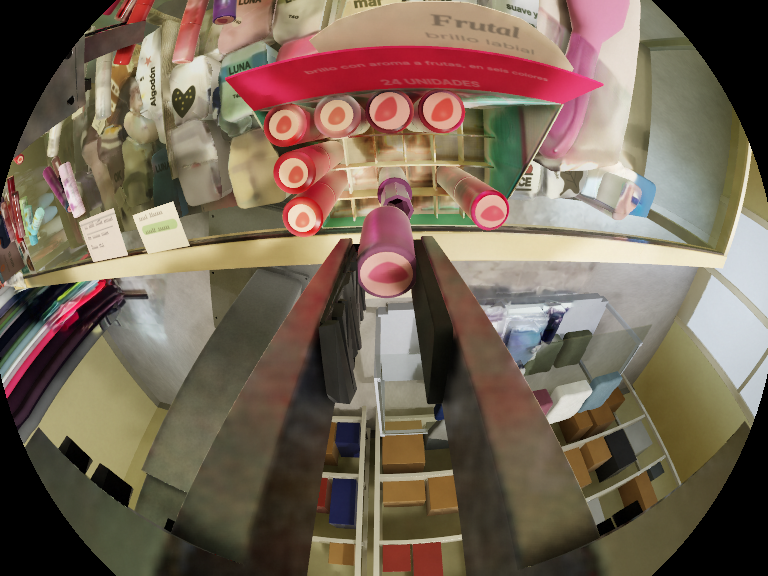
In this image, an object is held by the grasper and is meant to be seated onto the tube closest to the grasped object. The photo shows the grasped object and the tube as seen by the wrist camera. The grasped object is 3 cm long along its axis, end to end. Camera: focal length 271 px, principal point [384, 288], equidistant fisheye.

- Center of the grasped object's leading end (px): [386, 227]
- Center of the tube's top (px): [397, 210]
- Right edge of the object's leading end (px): [410, 225]
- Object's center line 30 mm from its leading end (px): [386, 274]
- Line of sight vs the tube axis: 17°
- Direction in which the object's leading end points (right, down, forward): [0.01, -0.60, 0.80]
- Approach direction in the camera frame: [0.00, -0.55, 0.84]
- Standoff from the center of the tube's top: 11.8 mm
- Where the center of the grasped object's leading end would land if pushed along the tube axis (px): [386, 217]
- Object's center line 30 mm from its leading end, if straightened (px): [387, 268]
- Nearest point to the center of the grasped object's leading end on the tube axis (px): [399, 220]
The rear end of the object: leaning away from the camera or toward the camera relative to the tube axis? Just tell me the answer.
Away
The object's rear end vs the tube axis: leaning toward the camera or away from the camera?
Away
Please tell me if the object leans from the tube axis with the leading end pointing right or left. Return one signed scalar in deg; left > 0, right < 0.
-1
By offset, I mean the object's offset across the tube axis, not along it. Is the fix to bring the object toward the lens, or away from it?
Toward the lens, 2.4 mm.
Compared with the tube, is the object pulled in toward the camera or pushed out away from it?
Pushed out
